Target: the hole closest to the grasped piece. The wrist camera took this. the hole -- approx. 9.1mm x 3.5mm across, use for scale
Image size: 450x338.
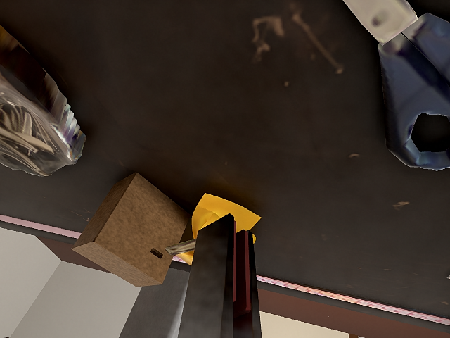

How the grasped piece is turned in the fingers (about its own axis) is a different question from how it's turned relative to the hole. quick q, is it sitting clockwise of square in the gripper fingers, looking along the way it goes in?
yes

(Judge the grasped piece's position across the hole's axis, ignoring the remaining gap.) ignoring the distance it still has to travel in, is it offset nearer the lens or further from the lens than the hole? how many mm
further from the lens, 1.7 mm

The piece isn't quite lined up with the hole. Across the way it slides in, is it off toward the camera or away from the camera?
away

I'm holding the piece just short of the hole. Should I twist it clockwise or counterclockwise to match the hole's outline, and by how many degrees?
Counterclockwise, 12 degrees.

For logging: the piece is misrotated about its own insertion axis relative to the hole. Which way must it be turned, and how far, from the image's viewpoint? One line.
counterclockwise 12 degrees
